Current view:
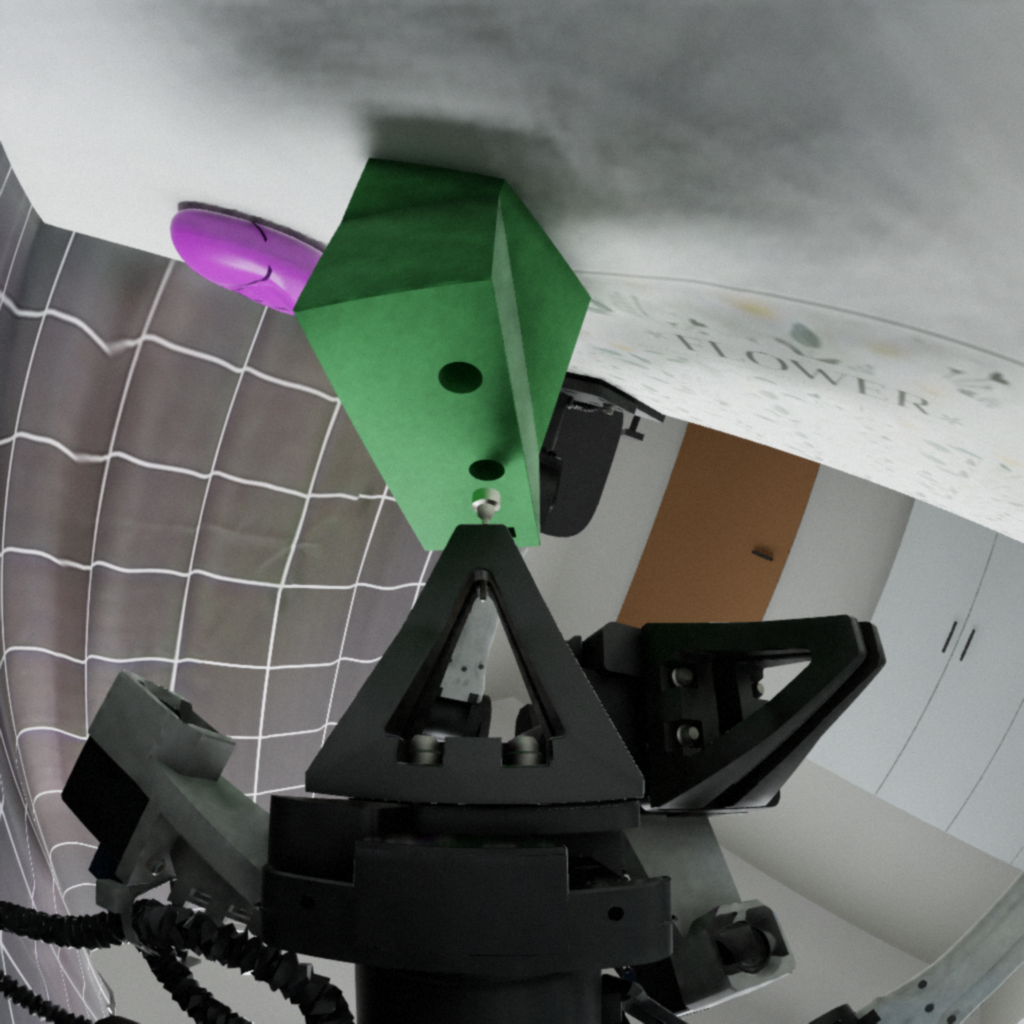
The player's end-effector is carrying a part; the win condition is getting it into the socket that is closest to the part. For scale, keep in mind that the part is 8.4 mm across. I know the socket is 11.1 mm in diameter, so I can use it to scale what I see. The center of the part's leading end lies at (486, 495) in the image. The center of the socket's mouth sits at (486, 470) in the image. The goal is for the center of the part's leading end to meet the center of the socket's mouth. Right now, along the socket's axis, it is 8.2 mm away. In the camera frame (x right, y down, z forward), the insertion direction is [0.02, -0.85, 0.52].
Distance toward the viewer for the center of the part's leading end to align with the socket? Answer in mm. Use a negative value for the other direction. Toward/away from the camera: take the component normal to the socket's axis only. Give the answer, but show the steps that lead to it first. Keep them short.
Leading end at (486, 495), socket at (486, 470)
Gap along the axis ≈ 8.2 mm
Pushed straight in, it lands at (487, 473)
Its miss has a component of 3.0 px away from the viewer
Scale that way ≈ 1.89 px/mm
Offset = 3.0 / 1.89 = 1.6 mm
Final answer: 1.6
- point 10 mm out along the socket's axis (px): (485, 497)
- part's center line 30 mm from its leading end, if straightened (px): (481, 587)
